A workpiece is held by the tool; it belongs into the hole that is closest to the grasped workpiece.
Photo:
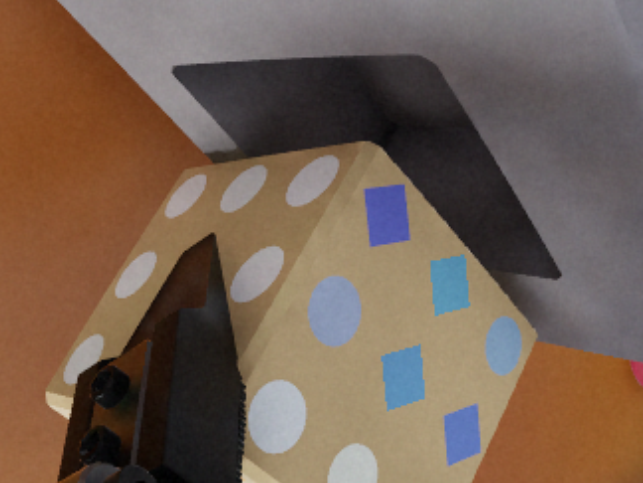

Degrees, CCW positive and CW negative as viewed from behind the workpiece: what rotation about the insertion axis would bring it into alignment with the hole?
-10.0°
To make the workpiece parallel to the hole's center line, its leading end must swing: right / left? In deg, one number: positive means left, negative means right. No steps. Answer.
1.0
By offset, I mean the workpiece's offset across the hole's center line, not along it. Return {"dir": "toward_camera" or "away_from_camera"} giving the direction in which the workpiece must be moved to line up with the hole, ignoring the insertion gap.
{"dir": "toward_camera"}
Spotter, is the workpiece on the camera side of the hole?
No
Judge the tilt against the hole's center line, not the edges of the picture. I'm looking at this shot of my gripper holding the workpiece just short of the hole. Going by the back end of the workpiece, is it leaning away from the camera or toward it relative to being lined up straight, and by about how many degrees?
Toward the camera, 2.8°
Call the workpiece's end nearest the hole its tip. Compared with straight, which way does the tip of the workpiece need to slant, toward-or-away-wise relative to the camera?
Toward the camera
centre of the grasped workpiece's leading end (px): (360, 243)
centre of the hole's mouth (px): (367, 170)
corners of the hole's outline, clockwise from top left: (164, 66), (429, 54), (566, 281), (327, 245)
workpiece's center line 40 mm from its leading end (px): (258, 430)
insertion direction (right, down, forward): [0.45, -0.86, 0.25]
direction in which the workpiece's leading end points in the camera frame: [0.45, -0.84, 0.30]
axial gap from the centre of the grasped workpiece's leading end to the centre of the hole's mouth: 3.2 mm
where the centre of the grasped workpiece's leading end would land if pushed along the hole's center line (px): (367, 229)
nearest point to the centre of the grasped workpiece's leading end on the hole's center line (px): (358, 185)
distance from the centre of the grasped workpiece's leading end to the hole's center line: 22.0 mm
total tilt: 2.9°
